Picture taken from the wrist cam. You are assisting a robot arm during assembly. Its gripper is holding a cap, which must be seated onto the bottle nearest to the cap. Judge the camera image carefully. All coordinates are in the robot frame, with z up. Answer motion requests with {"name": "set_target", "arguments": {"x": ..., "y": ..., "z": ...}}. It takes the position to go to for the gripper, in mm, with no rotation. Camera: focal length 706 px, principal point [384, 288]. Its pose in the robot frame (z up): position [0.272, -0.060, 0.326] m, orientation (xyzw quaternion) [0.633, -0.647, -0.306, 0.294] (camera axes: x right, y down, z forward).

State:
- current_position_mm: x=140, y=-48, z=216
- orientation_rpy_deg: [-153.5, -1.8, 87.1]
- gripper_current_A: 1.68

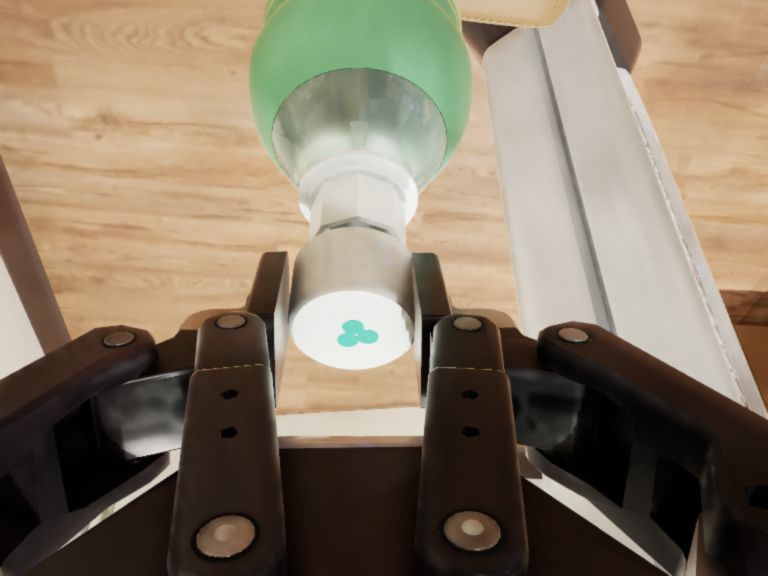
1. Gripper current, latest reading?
1.68 A
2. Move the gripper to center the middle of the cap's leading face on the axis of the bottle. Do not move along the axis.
{"name": "set_target", "arguments": {"x": 140, "y": -48, "z": 216}}
